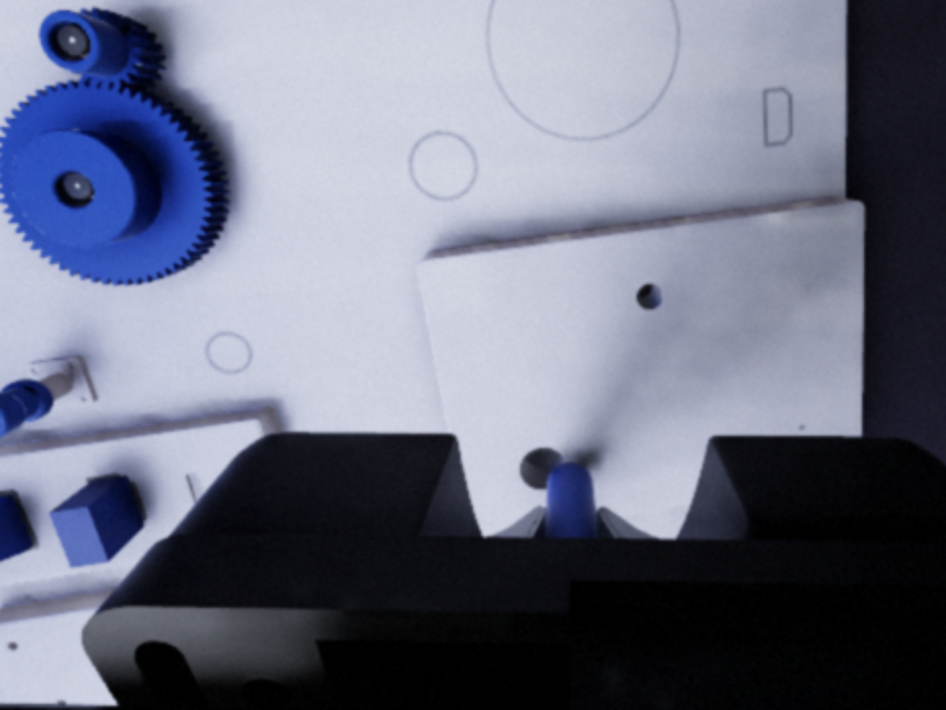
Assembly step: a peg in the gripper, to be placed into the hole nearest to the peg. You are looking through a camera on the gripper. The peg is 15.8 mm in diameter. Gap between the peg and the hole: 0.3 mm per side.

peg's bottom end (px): (570, 483)
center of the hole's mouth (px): (543, 469)
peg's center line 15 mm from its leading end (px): (570, 507)
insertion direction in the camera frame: [-0.07, -0.21, 0.98]
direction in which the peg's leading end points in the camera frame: [0.02, -0.05, 1.00]
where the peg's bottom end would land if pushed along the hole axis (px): (568, 472)
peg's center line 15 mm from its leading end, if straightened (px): (574, 514)
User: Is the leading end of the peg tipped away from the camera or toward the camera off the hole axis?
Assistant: away
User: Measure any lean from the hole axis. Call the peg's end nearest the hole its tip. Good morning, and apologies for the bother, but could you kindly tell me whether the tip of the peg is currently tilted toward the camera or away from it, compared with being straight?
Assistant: Away
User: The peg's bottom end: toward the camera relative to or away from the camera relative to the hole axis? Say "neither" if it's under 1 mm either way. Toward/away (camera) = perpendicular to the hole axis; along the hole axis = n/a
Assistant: away
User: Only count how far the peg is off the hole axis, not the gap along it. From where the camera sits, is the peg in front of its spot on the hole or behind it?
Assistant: behind
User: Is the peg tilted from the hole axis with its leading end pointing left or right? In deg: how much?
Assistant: 4° right
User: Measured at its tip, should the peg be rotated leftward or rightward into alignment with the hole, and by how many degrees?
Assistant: Leftward, 4°
